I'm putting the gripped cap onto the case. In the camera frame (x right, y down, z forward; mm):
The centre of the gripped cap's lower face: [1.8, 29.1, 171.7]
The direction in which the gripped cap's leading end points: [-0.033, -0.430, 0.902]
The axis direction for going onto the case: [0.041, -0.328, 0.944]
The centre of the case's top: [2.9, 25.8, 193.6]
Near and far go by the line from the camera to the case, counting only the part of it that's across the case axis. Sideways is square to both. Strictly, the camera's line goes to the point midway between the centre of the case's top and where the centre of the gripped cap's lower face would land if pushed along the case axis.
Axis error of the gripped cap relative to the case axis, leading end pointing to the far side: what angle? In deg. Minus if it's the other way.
-6
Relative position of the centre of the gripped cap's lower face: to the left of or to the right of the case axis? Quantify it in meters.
0.0004 m left
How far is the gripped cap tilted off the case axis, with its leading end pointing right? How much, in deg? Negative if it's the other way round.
-5
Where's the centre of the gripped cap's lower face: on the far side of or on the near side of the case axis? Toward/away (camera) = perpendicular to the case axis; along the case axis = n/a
near side
